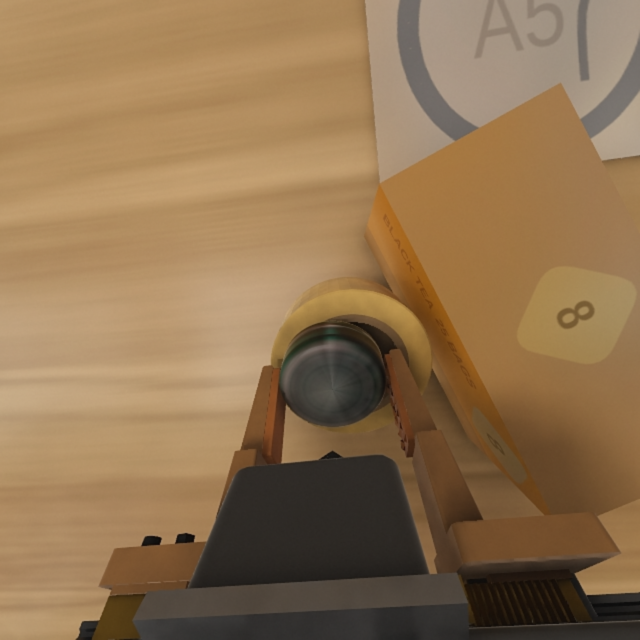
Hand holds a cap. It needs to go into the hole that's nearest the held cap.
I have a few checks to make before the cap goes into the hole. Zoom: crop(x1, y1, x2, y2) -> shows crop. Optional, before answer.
crop(240, 240, 470, 470)
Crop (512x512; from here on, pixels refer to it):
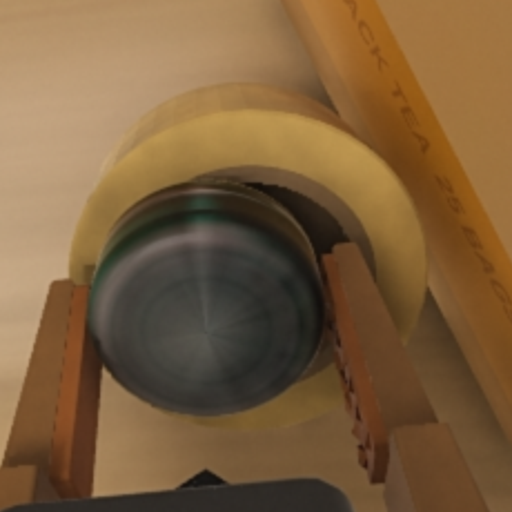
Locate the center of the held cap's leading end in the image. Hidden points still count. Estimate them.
(205, 278)
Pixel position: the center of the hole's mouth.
(247, 286)
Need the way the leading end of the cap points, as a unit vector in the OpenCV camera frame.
[0.02, -0.40, 0.92]
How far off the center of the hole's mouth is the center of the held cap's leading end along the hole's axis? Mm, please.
5 mm
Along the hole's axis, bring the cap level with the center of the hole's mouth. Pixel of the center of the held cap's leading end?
(205, 266)
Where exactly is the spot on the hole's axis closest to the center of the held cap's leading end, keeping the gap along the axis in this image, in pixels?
(249, 299)
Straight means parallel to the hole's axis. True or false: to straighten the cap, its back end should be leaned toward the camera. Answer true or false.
true
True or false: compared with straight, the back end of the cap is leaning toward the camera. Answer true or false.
false
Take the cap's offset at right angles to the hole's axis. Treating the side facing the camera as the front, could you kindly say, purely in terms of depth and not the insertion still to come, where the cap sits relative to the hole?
In front of it
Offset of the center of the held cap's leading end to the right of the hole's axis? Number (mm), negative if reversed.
-8
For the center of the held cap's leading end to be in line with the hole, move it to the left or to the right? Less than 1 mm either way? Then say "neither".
right
